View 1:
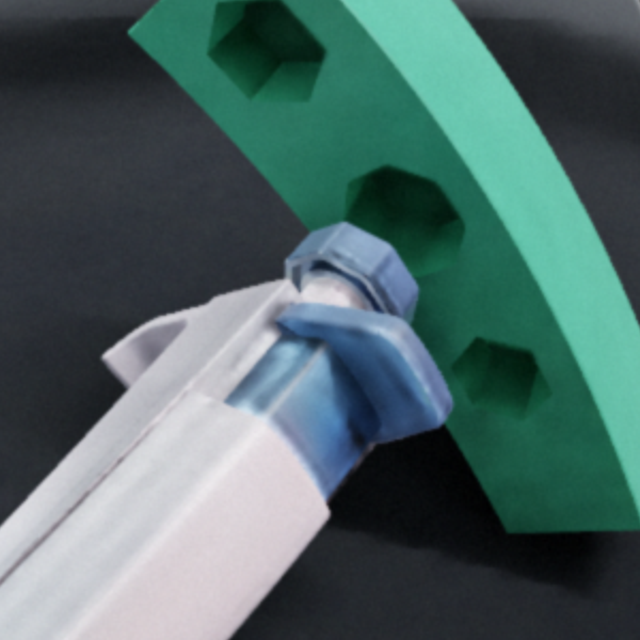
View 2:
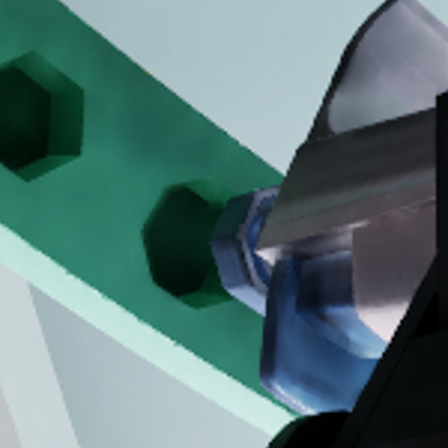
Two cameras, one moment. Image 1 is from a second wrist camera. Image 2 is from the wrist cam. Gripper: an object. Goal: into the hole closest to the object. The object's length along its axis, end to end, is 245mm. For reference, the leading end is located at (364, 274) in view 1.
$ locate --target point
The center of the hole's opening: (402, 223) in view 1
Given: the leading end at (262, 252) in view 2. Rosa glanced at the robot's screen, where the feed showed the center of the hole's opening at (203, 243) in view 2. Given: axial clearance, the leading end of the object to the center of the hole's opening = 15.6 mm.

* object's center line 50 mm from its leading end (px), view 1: (139, 542)
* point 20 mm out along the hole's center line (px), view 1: (365, 303)
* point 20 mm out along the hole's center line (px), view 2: (265, 249)
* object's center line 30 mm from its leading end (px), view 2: (402, 225)
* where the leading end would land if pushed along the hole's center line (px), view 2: (214, 247)
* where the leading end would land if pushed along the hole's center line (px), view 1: (393, 214)
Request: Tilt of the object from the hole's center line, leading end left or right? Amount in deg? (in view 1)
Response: right, 9 degrees
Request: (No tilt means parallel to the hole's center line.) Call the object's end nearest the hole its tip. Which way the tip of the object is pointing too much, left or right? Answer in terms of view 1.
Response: It points too much to the right.
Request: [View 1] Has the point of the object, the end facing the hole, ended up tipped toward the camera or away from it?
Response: Toward the camera
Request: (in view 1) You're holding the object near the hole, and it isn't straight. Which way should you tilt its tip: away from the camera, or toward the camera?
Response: away
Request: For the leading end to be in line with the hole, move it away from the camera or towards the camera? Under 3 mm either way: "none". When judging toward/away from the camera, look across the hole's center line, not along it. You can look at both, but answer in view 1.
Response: none
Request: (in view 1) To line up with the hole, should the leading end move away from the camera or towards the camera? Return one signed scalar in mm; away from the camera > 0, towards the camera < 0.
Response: 0.6
